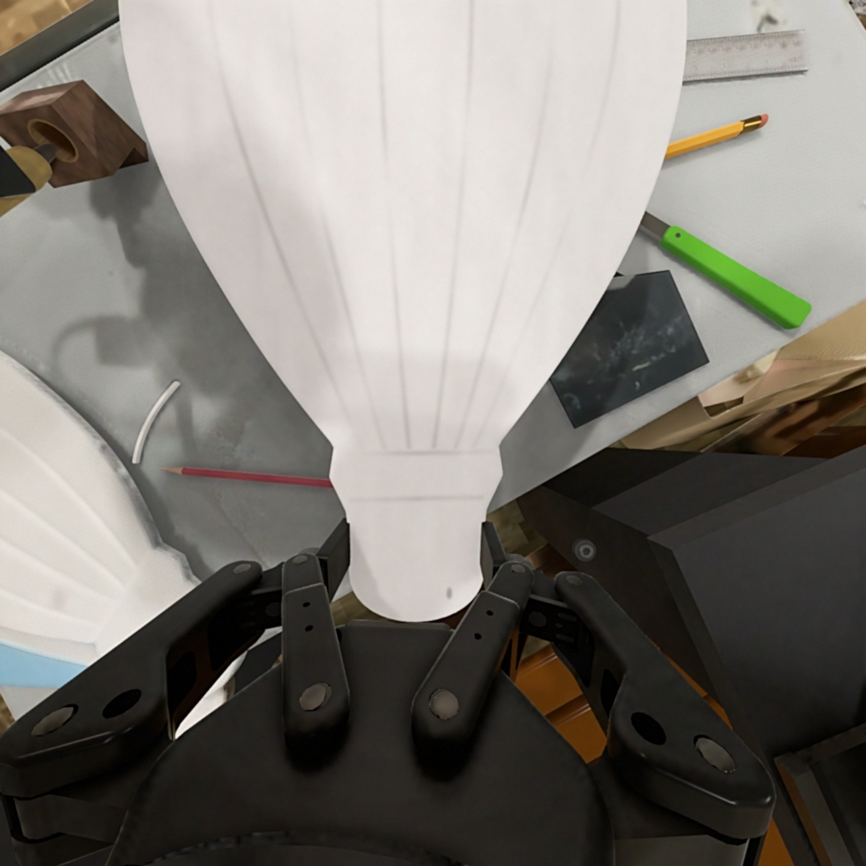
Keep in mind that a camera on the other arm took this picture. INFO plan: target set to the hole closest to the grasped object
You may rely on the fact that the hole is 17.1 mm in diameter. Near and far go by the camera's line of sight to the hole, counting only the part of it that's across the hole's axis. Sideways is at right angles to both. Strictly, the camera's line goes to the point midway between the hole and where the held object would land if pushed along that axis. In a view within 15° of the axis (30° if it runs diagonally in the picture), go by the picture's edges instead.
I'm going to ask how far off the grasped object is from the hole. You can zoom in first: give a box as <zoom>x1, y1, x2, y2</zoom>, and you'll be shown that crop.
<zoom>0, 100, 100, 200</zoom>
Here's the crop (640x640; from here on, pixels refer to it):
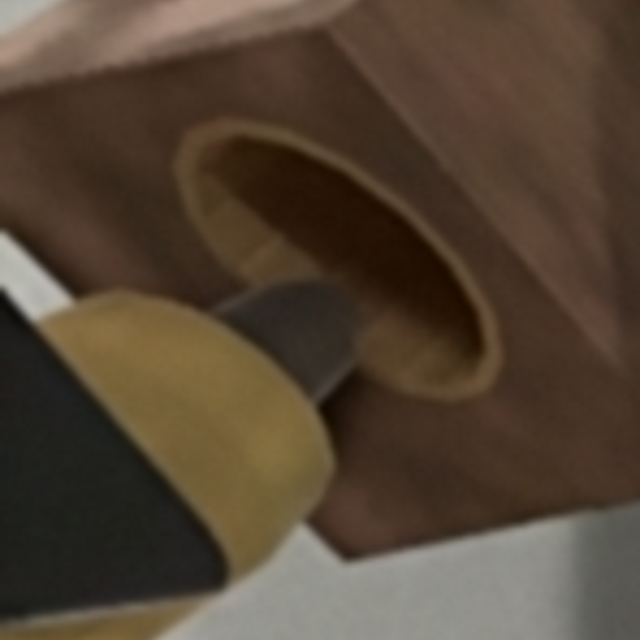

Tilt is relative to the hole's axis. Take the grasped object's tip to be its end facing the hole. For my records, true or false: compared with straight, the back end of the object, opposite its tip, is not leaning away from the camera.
False

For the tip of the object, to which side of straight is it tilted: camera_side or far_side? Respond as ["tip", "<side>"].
["tip", "camera_side"]

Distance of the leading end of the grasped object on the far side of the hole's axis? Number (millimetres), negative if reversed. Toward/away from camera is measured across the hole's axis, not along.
3

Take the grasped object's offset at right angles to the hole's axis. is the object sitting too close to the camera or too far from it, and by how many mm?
too far from the camera, 3 mm

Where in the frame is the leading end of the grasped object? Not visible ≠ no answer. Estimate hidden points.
(338, 302)

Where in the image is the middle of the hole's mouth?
(344, 266)

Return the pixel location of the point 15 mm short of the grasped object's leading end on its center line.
(246, 371)

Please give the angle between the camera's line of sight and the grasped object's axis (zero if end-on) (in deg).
42

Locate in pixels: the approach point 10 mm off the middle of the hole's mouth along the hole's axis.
(299, 307)

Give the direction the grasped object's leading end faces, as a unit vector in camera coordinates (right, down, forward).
[-0.07, -0.88, 0.47]

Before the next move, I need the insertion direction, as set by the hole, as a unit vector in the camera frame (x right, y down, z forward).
[-0.21, -0.86, 0.47]

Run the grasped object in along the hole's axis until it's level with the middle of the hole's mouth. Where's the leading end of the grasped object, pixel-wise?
(344, 297)

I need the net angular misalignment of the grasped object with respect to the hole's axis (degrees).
8
